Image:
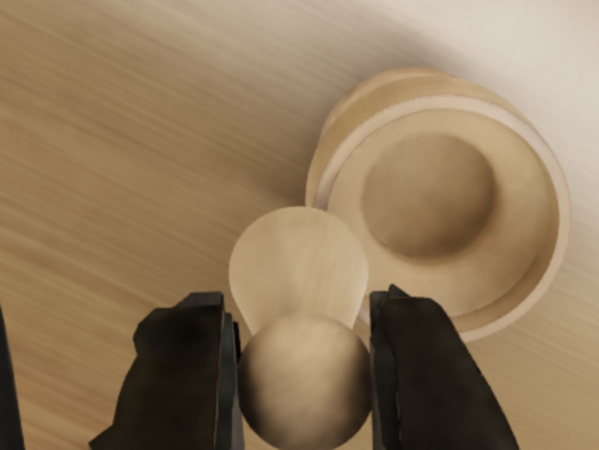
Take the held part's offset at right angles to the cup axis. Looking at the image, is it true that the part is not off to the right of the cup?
Yes
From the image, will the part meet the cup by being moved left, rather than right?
No
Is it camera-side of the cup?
No.
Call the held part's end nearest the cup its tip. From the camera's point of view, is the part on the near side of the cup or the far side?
The far side.
